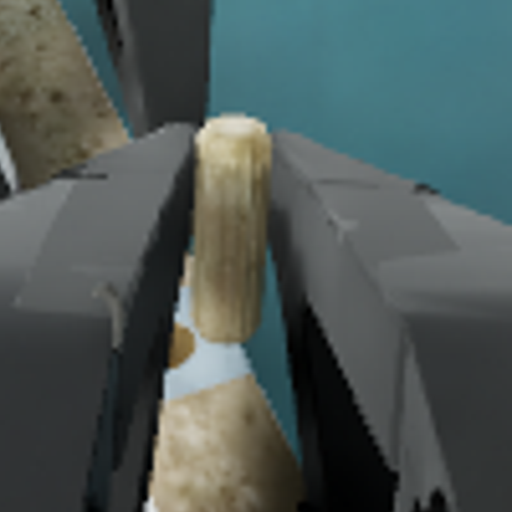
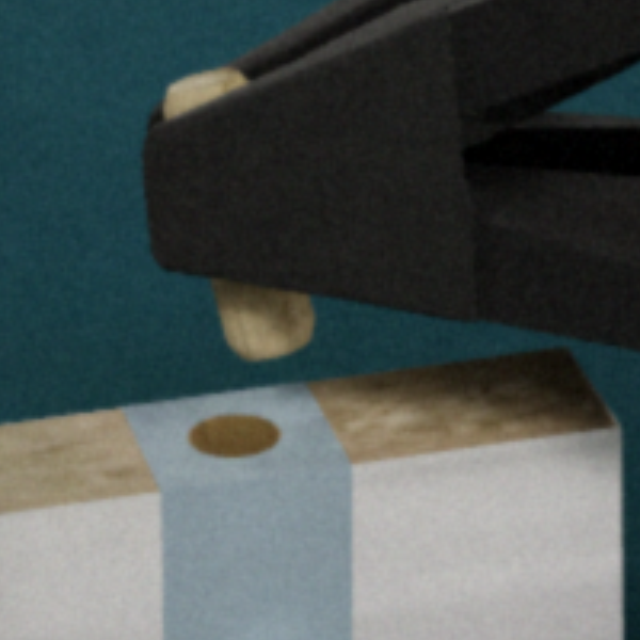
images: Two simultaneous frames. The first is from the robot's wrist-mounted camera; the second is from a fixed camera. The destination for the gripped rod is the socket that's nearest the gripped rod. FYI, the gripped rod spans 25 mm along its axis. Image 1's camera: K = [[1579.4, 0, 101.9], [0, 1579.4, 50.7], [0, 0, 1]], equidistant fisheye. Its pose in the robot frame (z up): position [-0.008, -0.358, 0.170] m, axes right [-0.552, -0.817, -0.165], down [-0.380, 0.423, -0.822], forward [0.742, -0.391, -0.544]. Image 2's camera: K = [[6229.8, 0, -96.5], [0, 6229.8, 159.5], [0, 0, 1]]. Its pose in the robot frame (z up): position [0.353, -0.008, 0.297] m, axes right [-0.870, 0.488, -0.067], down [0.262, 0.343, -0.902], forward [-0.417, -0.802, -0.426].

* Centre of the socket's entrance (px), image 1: x=162, y=346
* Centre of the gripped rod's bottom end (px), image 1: x=225, y=330
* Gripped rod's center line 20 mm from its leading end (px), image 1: x=233, y=168
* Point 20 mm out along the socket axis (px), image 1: x=135, y=215
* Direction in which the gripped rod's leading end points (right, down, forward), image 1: [-0.01, 0.93, 0.36]
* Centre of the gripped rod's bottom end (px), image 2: x=275, y=346
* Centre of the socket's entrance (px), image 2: x=234, y=436
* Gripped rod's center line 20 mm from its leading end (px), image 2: x=217, y=132
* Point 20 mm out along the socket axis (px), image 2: x=223, y=229
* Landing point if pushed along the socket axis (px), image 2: x=277, y=394
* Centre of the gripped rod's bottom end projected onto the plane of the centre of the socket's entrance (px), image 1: x=230, y=360

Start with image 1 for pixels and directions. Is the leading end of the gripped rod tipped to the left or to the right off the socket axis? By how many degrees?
Left, 11 degrees

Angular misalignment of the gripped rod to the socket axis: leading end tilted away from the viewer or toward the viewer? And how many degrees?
Toward, 12 degrees

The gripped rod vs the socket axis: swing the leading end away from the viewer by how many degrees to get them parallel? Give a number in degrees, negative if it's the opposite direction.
12

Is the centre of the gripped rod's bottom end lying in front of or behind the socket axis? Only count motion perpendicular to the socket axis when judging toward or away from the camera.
In front

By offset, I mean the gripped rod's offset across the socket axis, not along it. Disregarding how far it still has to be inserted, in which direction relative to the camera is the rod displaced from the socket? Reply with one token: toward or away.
toward
